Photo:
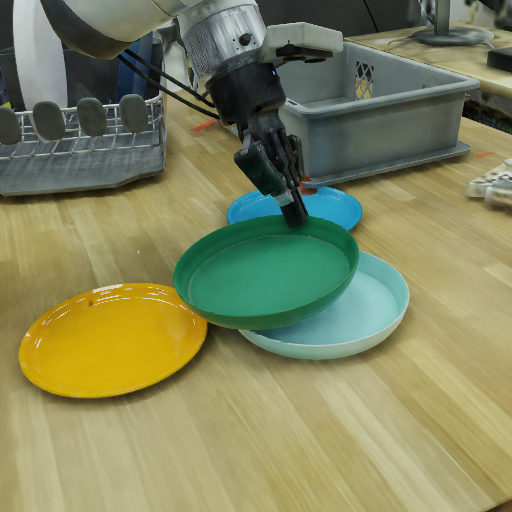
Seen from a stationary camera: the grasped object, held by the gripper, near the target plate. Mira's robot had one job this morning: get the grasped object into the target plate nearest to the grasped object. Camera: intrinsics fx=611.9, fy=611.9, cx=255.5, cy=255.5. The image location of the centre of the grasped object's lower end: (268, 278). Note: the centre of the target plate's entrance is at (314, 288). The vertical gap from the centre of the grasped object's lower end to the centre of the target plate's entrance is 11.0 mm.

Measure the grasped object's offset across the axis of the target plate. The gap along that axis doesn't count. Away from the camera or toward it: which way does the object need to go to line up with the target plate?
toward
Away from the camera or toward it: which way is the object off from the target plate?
away
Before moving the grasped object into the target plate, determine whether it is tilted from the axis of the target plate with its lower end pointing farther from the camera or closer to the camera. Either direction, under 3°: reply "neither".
neither
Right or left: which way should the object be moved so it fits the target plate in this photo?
right
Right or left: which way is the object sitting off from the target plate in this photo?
left
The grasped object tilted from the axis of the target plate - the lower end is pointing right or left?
Right
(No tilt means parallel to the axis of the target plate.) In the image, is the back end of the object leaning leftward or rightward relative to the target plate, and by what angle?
Leftward, 6°
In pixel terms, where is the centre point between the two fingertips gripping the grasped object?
(300, 223)
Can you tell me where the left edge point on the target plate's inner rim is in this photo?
(224, 291)
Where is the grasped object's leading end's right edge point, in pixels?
(352, 268)
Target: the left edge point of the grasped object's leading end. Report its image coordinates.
(186, 288)
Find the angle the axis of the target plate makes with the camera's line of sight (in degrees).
57°
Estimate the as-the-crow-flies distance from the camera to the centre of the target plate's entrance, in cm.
61.7 cm
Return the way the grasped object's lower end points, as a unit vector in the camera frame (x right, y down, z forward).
[0.16, 0.85, 0.51]
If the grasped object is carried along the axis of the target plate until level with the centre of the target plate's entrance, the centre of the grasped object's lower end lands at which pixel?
(268, 287)
